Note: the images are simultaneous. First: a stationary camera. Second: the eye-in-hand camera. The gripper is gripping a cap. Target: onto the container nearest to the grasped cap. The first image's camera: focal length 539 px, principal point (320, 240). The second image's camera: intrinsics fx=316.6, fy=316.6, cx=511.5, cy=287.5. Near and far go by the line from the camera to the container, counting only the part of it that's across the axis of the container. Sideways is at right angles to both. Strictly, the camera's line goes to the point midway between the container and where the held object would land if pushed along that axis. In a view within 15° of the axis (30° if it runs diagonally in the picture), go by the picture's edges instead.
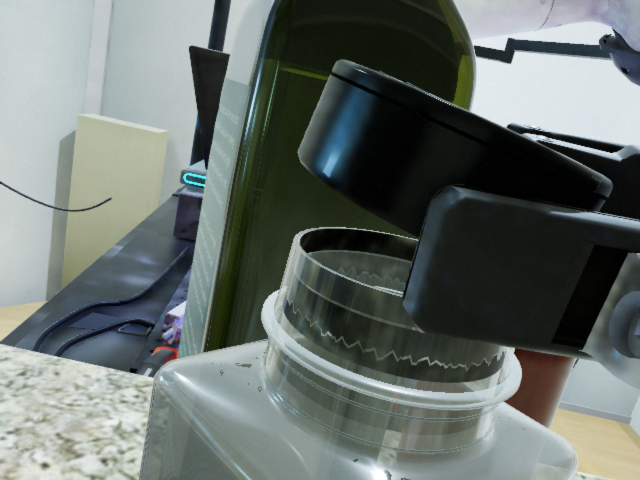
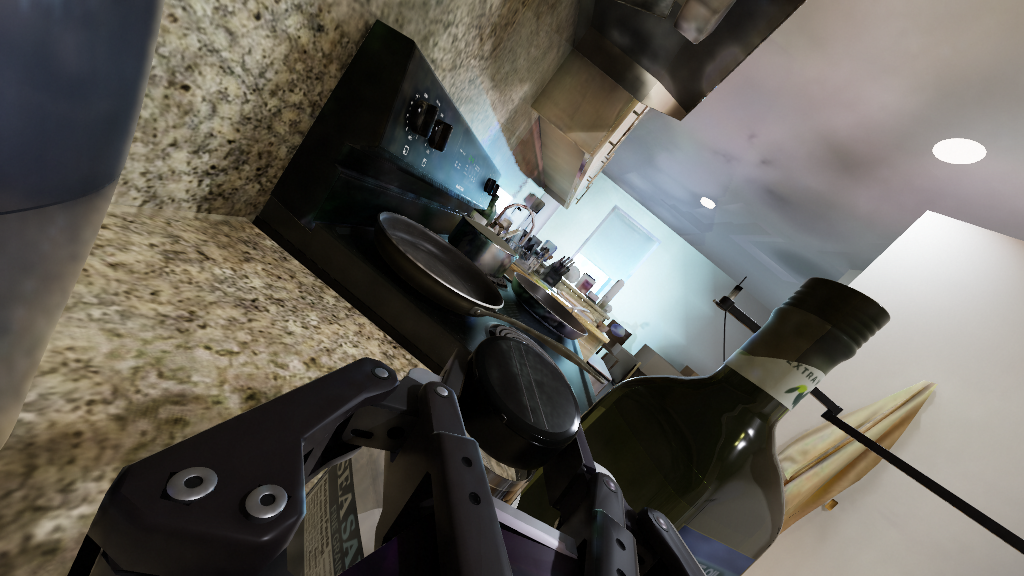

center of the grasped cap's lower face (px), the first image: (424, 209)
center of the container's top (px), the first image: (407, 260)
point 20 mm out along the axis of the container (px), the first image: (433, 166)
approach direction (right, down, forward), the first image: [-0.21, 0.94, 0.25]
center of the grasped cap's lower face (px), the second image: (506, 408)
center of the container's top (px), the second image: (496, 431)
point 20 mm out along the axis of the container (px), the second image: (523, 400)
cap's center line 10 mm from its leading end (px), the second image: (518, 395)
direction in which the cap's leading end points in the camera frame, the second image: [-0.56, 0.74, 0.36]
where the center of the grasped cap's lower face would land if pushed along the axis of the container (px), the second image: (490, 426)
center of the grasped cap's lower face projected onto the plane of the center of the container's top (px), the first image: (409, 264)
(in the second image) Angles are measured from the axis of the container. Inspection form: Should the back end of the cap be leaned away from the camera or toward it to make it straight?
The back end should be leaned 11.5° away from the camera.
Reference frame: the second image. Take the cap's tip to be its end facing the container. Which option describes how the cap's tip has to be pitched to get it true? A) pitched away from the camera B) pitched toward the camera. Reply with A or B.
B
